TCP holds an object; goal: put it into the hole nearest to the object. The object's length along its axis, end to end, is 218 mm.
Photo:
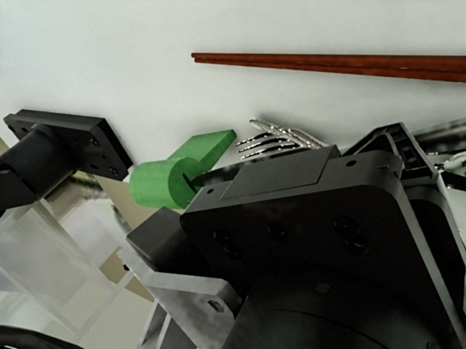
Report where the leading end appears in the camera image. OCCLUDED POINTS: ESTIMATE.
(190, 183)

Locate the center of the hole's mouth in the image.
(189, 183)

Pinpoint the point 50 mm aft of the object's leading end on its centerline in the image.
(246, 172)

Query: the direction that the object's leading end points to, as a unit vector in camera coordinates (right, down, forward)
[-0.74, 0.15, 0.65]

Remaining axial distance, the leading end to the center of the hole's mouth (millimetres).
3.0 mm

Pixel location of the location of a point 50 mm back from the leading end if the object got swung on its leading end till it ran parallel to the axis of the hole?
(241, 182)

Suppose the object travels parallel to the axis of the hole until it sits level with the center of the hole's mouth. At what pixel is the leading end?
(187, 183)

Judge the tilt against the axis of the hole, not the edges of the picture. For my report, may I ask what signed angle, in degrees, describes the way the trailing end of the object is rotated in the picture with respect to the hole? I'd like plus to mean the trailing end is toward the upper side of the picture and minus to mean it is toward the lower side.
+7°

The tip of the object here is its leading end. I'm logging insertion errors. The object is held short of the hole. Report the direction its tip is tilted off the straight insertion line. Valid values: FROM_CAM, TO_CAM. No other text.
TO_CAM
